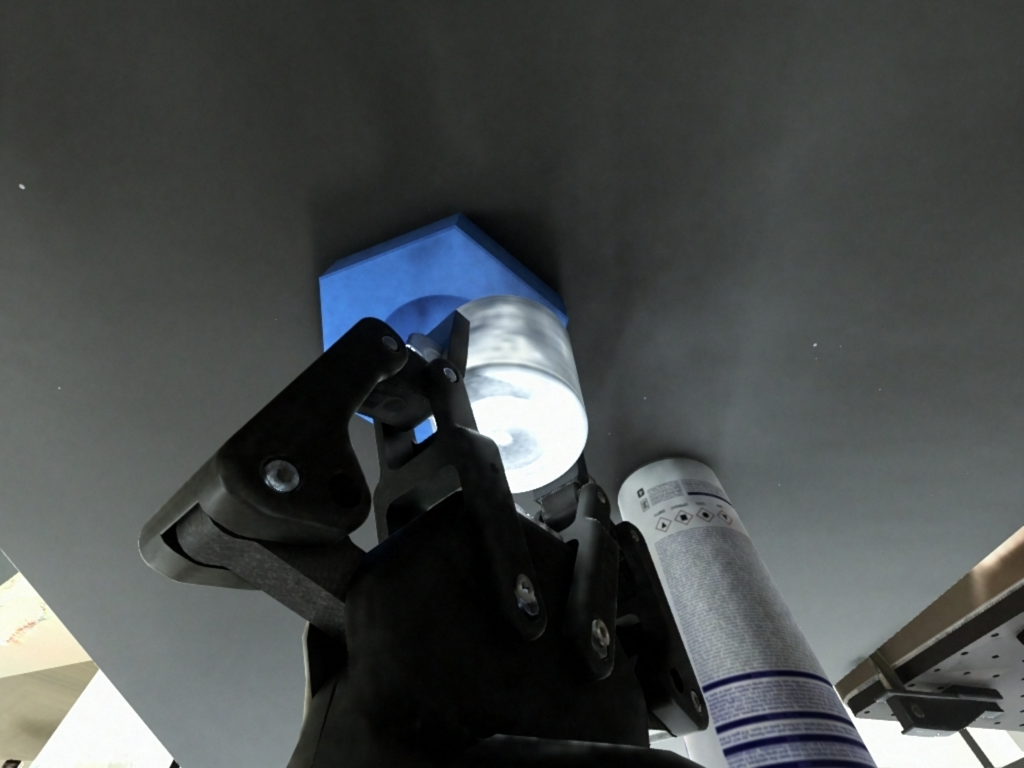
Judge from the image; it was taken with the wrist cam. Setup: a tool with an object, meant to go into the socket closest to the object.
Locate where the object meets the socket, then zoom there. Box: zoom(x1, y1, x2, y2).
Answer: zoom(310, 180, 720, 590)
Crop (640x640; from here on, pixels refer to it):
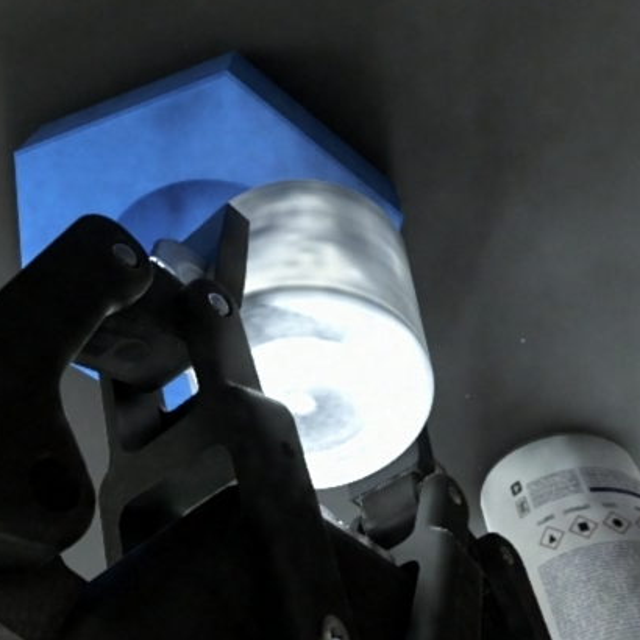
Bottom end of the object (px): (292, 278)
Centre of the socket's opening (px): (204, 281)
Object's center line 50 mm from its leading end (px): (289, 404)
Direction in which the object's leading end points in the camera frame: [-0.01, -0.59, 0.80]
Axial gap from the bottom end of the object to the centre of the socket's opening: 2 mm
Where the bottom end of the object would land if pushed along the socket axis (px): (292, 273)
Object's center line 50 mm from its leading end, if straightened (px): (288, 394)
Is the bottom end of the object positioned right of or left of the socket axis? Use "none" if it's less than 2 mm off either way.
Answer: Right
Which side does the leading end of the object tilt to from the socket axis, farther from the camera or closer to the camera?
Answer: Closer
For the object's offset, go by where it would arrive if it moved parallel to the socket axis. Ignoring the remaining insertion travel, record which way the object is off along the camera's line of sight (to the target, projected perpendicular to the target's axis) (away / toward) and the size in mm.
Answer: Toward, 7 mm
